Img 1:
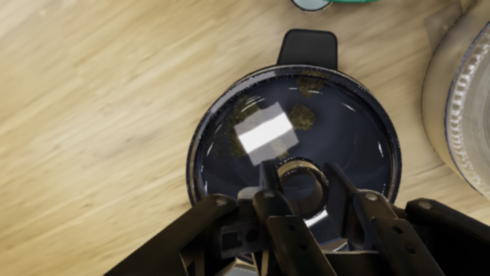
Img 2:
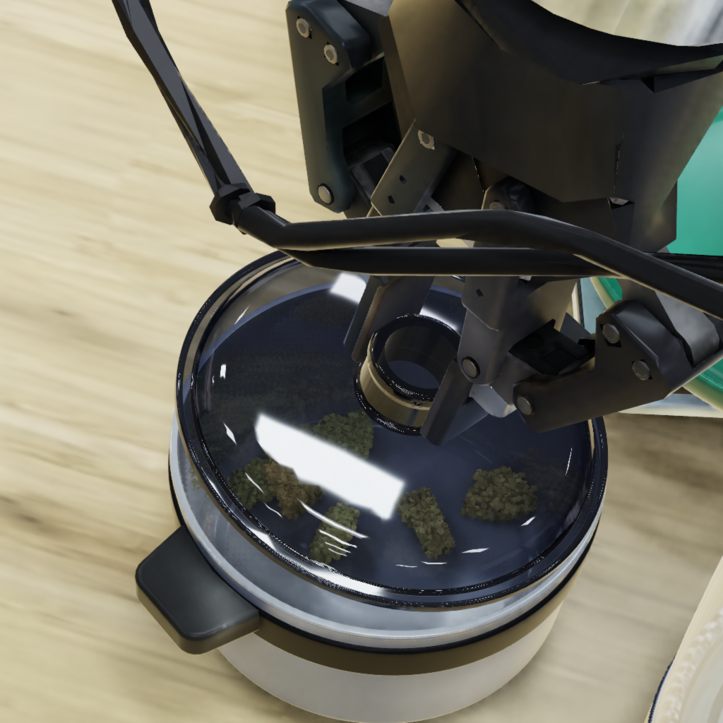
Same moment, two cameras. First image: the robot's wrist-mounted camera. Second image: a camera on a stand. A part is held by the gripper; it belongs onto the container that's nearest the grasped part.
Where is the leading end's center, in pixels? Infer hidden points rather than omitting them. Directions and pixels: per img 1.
(293, 175)

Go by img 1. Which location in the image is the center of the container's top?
(293, 166)

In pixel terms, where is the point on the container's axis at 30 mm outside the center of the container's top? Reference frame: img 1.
(294, 191)

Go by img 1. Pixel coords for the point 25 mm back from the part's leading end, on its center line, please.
(300, 192)

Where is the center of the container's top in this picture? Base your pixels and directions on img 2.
(389, 445)

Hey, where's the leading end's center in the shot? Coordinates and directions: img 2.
(394, 415)

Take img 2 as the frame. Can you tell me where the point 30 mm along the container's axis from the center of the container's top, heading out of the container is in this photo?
(399, 381)

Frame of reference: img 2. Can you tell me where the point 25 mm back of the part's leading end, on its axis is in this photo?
(419, 362)

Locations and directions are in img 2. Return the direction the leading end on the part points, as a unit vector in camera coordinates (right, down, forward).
[-0.25, 0.59, 0.77]

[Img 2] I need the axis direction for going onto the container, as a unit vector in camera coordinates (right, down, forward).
[-0.07, 0.61, 0.79]

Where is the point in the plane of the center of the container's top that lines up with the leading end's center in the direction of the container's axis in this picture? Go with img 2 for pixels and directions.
(390, 443)

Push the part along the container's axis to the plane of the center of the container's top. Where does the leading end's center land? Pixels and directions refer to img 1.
(292, 165)

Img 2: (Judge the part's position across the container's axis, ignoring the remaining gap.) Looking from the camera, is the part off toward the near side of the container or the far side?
Far side

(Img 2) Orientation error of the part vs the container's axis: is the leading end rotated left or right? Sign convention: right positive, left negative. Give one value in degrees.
-10

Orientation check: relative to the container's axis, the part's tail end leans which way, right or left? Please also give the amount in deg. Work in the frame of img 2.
Right, 10°

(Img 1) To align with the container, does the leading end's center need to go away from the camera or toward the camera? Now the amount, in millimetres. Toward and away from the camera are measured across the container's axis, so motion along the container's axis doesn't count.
Away, 1 mm

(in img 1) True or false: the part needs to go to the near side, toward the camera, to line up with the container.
False
